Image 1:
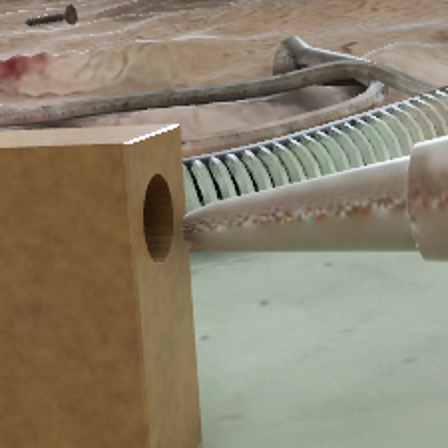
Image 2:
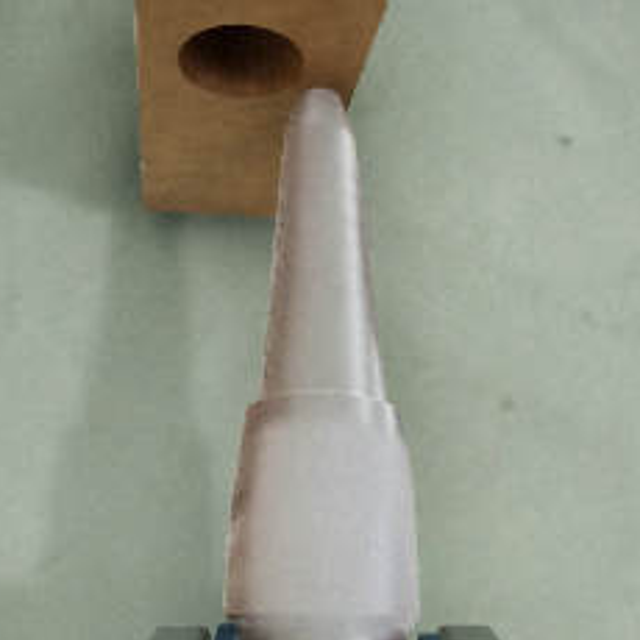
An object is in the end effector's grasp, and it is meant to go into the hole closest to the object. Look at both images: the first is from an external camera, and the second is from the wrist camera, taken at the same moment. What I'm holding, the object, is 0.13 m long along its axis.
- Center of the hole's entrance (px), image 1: (158, 219)
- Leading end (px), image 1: (188, 230)
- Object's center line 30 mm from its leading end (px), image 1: (385, 206)
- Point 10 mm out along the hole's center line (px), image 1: (226, 217)
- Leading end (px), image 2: (318, 102)
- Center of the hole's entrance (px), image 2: (241, 63)
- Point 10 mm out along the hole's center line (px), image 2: (245, 162)
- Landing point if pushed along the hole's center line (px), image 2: (318, 88)
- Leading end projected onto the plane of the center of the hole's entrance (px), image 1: (178, 230)
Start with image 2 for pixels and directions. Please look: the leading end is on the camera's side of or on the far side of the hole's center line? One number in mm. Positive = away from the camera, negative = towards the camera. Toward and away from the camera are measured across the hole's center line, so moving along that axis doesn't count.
4.5
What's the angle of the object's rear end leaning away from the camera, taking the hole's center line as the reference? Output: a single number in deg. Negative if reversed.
-6
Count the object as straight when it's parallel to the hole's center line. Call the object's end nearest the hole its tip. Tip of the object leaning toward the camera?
No
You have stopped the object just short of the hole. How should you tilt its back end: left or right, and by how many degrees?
Right, 2°
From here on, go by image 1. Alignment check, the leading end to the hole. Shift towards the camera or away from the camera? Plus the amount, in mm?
Towards, 9.2 mm
